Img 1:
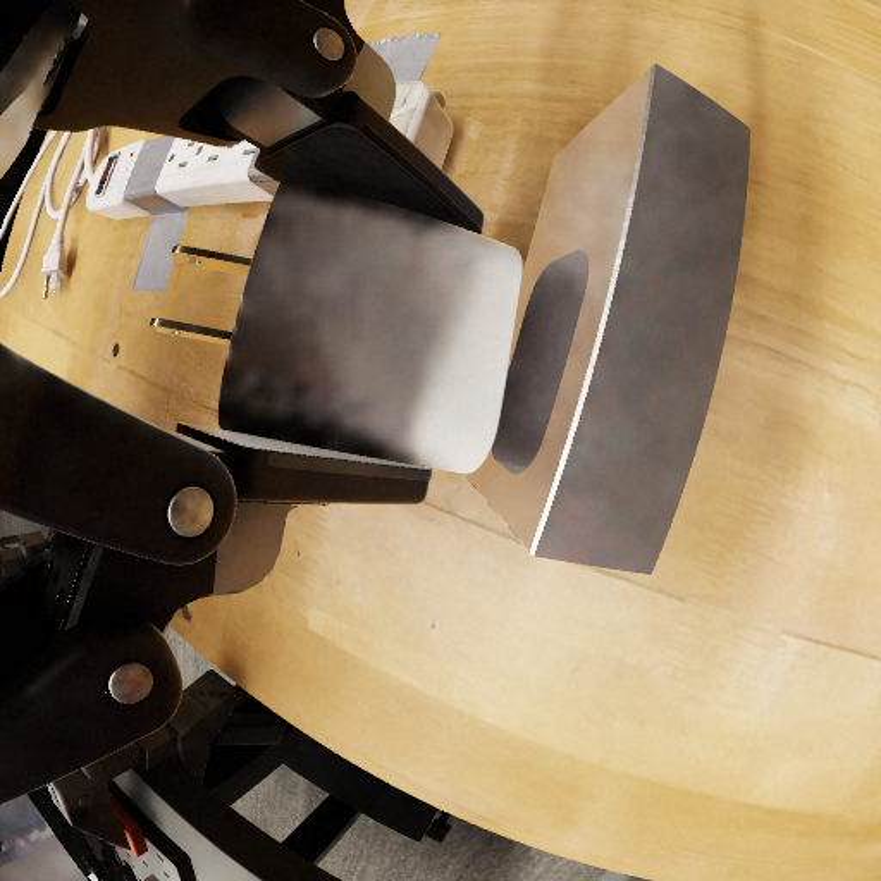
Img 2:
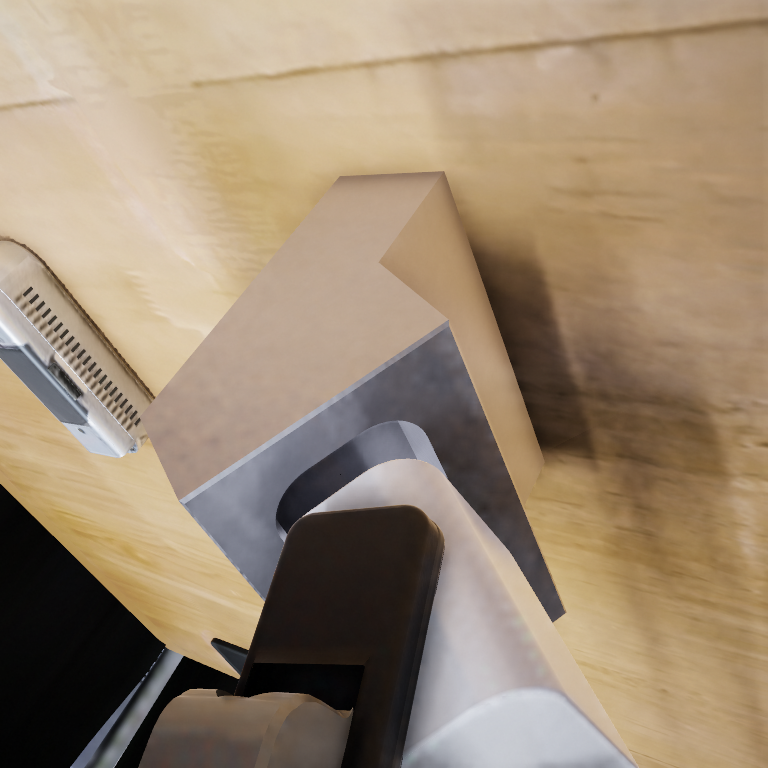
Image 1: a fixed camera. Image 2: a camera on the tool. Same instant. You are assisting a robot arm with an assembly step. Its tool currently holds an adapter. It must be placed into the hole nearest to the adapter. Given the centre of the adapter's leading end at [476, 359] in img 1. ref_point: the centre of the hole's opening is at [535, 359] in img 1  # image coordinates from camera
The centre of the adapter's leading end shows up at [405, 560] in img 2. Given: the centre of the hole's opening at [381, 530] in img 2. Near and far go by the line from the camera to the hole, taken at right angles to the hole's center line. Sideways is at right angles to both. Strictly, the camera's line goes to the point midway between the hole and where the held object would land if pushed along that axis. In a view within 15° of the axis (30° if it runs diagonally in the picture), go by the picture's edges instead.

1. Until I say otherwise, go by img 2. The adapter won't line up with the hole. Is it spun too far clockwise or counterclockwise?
It's spun 10.1° too far counterclockwise.

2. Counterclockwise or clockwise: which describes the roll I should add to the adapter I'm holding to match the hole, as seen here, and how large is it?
Clockwise, 10.1°.

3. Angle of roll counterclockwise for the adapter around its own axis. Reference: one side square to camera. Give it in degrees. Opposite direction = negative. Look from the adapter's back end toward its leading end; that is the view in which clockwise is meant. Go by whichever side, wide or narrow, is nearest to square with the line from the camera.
14.5

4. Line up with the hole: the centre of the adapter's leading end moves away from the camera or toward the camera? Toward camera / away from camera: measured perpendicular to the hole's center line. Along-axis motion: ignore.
away

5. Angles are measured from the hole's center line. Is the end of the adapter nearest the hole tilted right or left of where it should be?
right

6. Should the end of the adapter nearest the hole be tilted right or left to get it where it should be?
left

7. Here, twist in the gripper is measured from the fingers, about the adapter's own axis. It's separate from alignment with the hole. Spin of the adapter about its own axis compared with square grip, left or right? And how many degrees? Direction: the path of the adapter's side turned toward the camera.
1.4° left
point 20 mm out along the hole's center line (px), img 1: [437, 327]
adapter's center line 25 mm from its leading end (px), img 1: [345, 325]
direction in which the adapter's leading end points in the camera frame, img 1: [0.92, 0.18, 0.36]
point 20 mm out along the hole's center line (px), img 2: [440, 607]
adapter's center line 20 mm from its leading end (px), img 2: [450, 658]
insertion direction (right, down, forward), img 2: [-0.46, -0.48, 0.75]
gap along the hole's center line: 11.3 mm
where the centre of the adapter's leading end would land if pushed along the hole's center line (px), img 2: [374, 518]
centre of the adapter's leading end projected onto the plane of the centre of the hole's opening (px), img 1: [530, 376]
